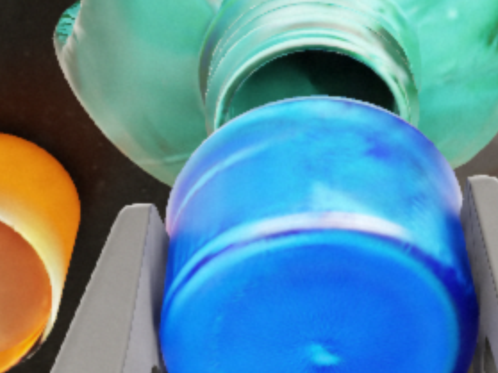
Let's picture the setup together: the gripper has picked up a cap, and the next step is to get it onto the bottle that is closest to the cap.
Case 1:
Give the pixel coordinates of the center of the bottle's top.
(313, 132)

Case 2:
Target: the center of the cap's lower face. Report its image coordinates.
(315, 216)

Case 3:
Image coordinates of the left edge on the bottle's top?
(213, 139)

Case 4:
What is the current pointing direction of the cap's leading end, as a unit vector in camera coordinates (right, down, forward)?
[-0.06, -0.42, 0.91]

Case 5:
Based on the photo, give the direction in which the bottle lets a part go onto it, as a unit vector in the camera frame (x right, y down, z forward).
[-0.06, -0.32, 0.94]

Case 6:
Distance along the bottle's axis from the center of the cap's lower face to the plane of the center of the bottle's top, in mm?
17 mm

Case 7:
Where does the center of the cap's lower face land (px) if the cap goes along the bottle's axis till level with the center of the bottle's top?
(311, 145)

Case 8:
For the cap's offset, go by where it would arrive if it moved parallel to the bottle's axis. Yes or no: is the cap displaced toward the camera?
No

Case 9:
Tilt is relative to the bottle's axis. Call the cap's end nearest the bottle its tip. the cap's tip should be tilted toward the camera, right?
no

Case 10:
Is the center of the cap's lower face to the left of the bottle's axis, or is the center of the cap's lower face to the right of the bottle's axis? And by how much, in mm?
0 mm
